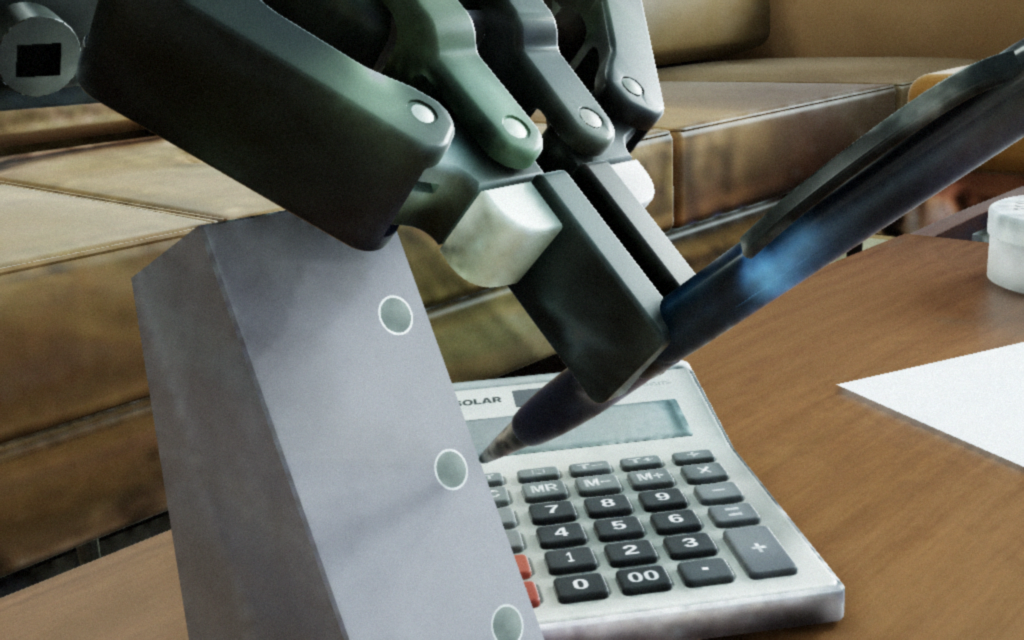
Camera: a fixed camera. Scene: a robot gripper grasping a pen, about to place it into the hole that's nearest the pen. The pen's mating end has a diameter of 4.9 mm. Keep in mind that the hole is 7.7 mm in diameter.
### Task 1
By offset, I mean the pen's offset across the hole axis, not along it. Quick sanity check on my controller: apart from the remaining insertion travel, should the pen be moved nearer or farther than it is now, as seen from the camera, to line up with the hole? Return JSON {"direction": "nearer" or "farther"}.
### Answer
{"direction": "nearer"}
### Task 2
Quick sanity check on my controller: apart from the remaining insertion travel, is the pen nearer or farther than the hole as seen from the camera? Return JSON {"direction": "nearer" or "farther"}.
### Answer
{"direction": "farther"}
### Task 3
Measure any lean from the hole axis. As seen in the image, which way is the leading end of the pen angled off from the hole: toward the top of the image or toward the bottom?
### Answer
bottom
